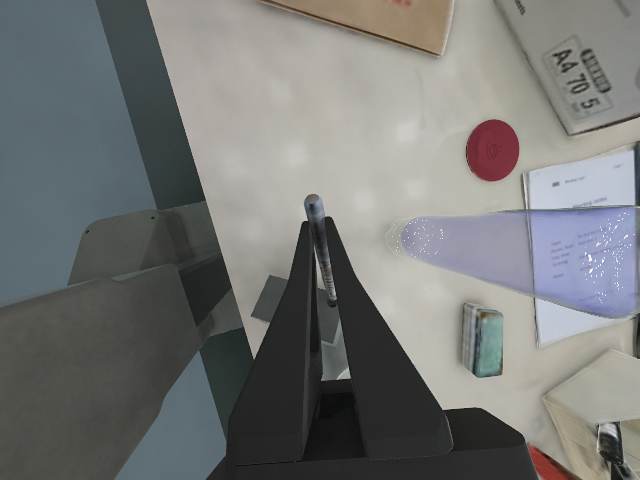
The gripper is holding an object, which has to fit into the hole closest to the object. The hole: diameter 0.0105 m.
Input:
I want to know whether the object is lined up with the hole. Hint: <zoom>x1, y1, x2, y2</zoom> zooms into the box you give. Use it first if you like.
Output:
<zoom>290, 250, 390, 350</zoom>
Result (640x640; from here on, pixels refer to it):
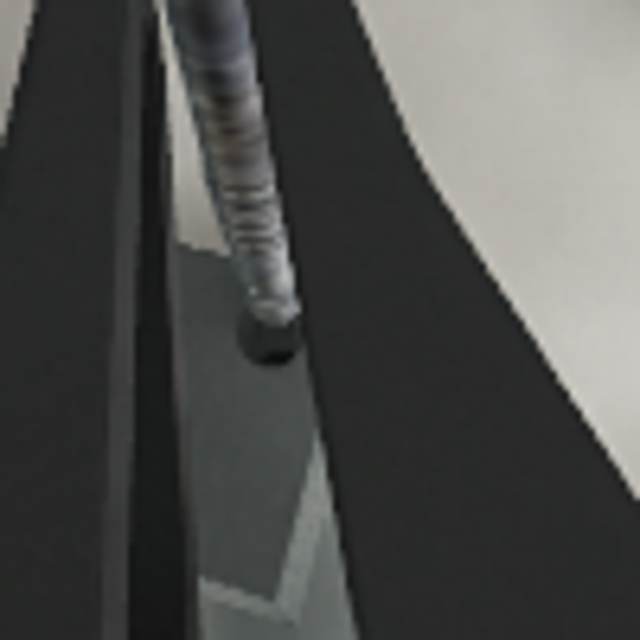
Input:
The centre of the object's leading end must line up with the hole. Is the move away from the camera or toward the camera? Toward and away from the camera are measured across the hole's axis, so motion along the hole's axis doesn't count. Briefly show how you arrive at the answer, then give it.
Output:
Leading end at (275, 298), hole at (269, 332)
Gap along the axis ≈ 11.4 mm
Pushed straight in, it lands at (280, 319)
Its miss has a component of 10.0 px away from the camera
Scale that way ≈ 6.52 px/mm
Offset = 10.0 / 6.52 = 1.5 mm
So: Toward
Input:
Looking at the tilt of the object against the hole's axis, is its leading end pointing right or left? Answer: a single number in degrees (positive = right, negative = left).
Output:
-1
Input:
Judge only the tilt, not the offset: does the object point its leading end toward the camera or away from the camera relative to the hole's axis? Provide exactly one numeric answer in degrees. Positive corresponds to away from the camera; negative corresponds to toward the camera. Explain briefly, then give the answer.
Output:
Leading end at (275, 298)
50 mm back along its center line: (245, 155)
If it were straight, that would be at (242, 173)
The difference has a component of 16.3 px away from the camera
At about 8.13 px/mm, that's 16.3 / 8.13 = 2.0 mm
Its rear end leans asin(2.0 / 50) = 2° that way, so its leading end points toward the camera
So: -2
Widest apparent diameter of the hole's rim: 70 px
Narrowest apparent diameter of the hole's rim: 68 px
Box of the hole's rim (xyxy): [235, 298, 304, 367]
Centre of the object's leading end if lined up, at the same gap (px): (263, 312)
